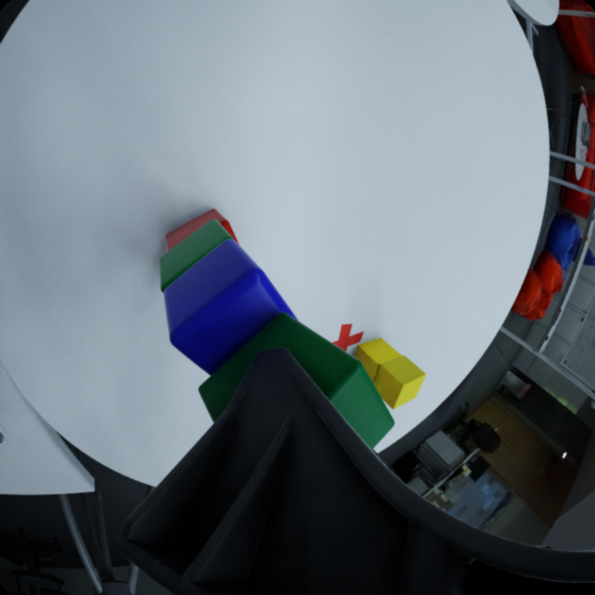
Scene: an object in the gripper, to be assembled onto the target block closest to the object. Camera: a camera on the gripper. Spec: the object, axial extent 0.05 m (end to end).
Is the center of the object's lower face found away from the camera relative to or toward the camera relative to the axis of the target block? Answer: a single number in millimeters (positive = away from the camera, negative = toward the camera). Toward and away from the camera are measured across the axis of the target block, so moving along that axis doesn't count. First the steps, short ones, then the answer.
Leading end at [269, 380], target block at [245, 341]
Gap along the axis ≈ 8.6 mm
Pushed straight on, it lands at [262, 368]
Its miss has a component of 31.3 px away from the camera
Scale that way ≈ 1.55 px/mm
Offset = 31.3 / 1.55 = 20.2 mm
Answer: 20.2
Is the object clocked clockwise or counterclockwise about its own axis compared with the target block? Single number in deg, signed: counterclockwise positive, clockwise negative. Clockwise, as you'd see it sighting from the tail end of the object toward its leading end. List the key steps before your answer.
Across its leading end, its midline runs from [231, 415] to [307, 344]
Matched to the target block, that would run from [231, 415] to [306, 343]
So it's rolled about 1° clockwise
Answer: -1
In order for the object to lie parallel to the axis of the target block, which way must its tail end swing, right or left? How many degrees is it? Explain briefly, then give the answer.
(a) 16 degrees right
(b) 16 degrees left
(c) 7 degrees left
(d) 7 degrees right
Leading end at [269, 380]
10 mm back along its center line: [279, 391]
If it were straight, that would be at [278, 394]
The difference has a component of 2.9 px right
At about 2.26 px/mm, that's 2.9 / 2.26 = 1.3 mm
Its tail end leans asin(1.3 / 10) = 7° that way, so its leading end points left
Answer: c
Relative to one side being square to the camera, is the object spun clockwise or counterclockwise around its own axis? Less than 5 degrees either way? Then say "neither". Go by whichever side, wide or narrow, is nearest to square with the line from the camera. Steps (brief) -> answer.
Across its leading end, its midline runs from [231, 415] to [307, 344]
Square to the camera, that would run from [229, 413] to [308, 345]
So it's rolled about 3° counterclockwise
Answer: neither
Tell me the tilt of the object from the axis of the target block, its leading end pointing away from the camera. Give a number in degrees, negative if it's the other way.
9
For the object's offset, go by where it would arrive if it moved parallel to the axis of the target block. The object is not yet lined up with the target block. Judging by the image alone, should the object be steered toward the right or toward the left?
Toward the left
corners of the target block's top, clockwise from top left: [171, 343], [260, 273], [307, 339], [236, 394]
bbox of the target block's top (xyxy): [171, 273, 307, 394]
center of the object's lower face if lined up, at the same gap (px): [252, 353]
